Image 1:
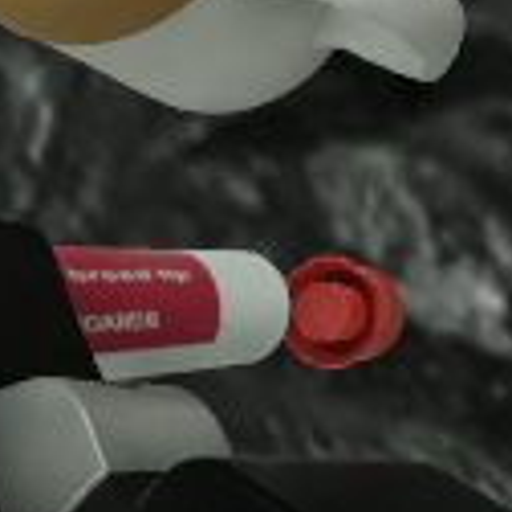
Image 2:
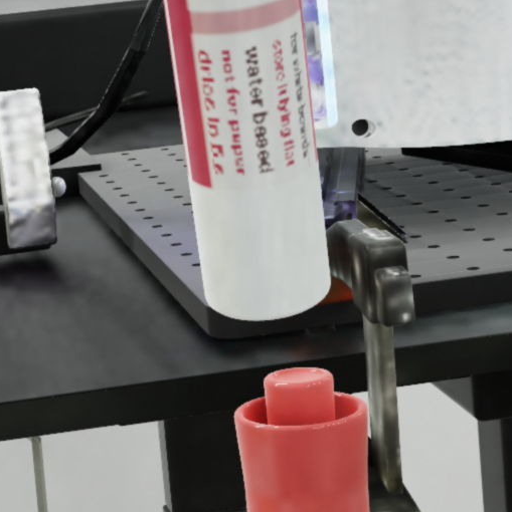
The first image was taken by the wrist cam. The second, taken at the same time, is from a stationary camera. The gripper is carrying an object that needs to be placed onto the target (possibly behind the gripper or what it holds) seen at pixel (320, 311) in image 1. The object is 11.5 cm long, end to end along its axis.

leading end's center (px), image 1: [245, 306]
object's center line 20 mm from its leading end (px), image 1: [167, 311]
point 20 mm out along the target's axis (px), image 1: [284, 310]
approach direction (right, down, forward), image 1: [0.30, 0.18, 0.94]
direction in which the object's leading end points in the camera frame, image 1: [0.53, 0.12, 0.84]
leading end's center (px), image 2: [268, 293]
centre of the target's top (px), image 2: [298, 375]
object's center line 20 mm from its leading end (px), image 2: [251, 156]
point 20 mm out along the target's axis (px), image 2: [287, 234]
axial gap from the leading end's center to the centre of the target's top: 13.7 mm
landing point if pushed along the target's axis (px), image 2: [275, 391]
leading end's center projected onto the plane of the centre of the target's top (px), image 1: [272, 307]
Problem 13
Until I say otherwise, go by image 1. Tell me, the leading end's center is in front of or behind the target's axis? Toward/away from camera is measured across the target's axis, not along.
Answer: behind
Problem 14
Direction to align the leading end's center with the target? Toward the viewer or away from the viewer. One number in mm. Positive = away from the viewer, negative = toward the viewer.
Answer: -8.4
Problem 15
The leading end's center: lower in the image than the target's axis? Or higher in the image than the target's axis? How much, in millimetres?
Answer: 0.4 mm higher
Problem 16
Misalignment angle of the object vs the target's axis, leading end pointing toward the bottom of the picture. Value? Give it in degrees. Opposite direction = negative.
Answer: -3
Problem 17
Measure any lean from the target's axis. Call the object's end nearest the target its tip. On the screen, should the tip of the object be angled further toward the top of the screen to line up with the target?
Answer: No
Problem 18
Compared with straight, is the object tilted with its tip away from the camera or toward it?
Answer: It's tilted with its tip toward the camera.
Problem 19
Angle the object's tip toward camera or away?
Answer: away
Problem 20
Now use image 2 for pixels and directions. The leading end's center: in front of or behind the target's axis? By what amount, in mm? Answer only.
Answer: 7.8 mm in front
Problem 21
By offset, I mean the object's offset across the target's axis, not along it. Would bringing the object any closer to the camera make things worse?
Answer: Yes
